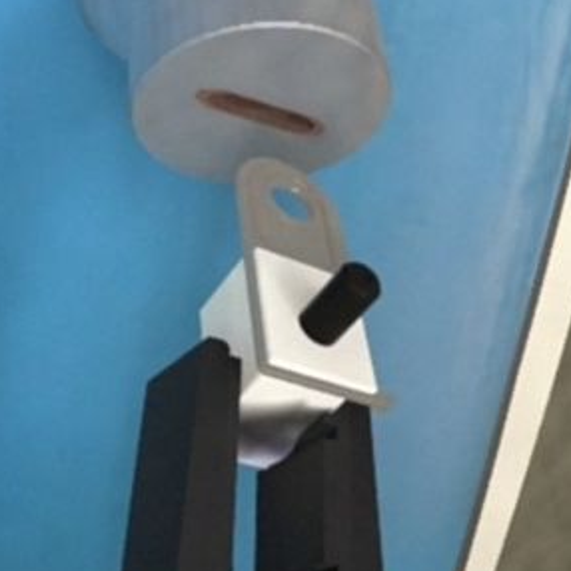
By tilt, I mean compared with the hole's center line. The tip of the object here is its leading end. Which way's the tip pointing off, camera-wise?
Away from the camera.
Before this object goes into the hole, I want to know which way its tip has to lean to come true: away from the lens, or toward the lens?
Toward the lens
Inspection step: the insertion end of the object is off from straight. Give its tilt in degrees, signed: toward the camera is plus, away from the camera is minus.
-16°
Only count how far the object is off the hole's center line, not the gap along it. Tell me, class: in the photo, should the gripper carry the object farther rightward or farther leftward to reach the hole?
It should carry it farther leftward.
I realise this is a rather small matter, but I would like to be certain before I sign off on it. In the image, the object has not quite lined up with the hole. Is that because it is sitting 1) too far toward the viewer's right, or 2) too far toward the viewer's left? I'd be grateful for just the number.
1
